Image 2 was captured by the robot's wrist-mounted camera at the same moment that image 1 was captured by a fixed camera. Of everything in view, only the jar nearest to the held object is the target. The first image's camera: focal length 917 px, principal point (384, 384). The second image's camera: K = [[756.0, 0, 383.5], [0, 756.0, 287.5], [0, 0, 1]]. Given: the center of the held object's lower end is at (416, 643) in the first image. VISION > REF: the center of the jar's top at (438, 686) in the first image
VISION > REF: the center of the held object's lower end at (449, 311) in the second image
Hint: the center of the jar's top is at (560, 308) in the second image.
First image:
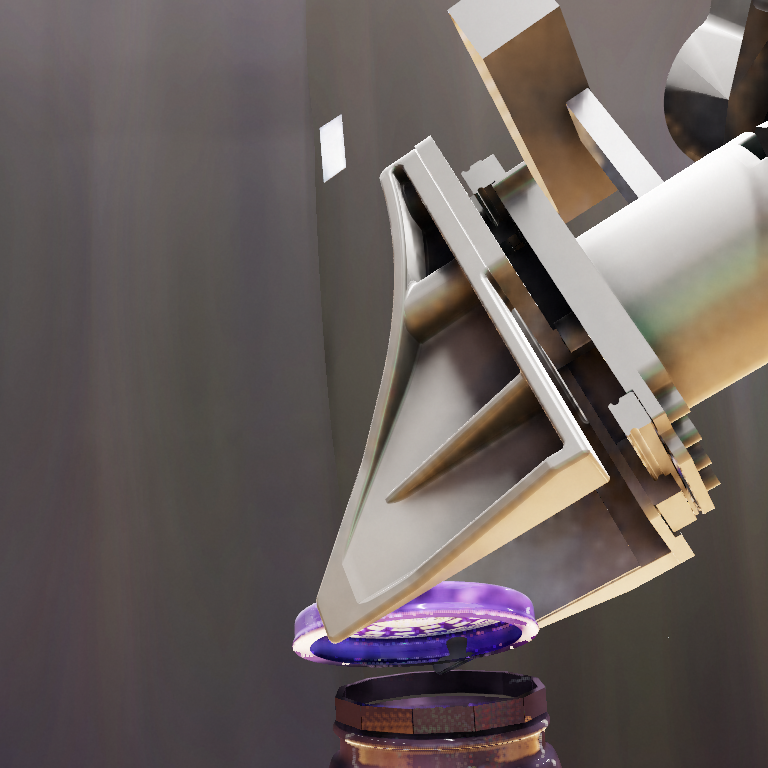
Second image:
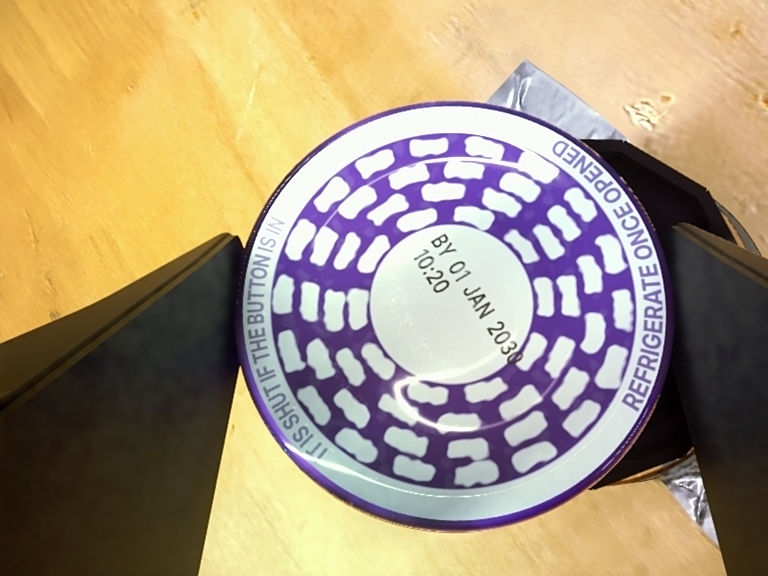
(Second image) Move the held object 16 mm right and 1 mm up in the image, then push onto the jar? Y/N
No. Swing the held object's back end 16° left and 9° down in the image, pivoting on its leading end. Then make that move, and push it straight on.
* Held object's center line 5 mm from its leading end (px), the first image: (414, 624)
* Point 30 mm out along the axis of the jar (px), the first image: (432, 579)
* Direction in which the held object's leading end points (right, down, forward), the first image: [0.06, 0.88, -0.46]
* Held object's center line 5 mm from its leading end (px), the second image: (450, 305)
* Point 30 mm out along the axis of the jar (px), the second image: (535, 300)
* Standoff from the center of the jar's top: 14 mm
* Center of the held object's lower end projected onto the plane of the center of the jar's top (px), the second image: (469, 314)
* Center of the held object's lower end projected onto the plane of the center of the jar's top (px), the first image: (418, 697)

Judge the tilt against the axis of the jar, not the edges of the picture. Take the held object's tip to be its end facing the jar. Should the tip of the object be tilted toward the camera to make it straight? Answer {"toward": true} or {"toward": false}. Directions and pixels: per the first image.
{"toward": false}
